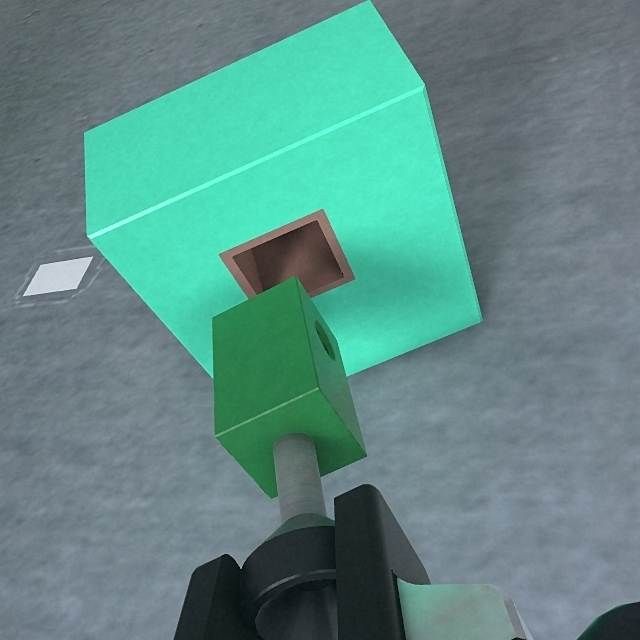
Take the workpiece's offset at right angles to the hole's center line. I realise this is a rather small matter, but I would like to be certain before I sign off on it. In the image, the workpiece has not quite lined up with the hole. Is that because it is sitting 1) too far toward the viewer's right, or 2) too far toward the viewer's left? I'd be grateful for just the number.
2
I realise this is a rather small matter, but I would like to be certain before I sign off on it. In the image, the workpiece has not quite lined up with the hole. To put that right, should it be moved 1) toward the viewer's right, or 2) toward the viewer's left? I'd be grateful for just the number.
1
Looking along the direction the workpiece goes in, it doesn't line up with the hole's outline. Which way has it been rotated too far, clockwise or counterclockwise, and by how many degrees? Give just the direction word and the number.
counterclockwise 5
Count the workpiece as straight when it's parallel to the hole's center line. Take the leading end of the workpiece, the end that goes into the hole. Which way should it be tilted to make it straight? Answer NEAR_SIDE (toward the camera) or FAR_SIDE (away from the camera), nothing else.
NEAR_SIDE
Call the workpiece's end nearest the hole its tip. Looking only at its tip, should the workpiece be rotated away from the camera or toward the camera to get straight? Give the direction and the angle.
Toward the camera, 13°
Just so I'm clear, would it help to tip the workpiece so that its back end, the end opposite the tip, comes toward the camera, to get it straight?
No
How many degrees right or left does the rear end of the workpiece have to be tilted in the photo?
3° right.
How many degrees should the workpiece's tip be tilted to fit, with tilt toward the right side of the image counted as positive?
-3°
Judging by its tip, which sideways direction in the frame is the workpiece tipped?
Right
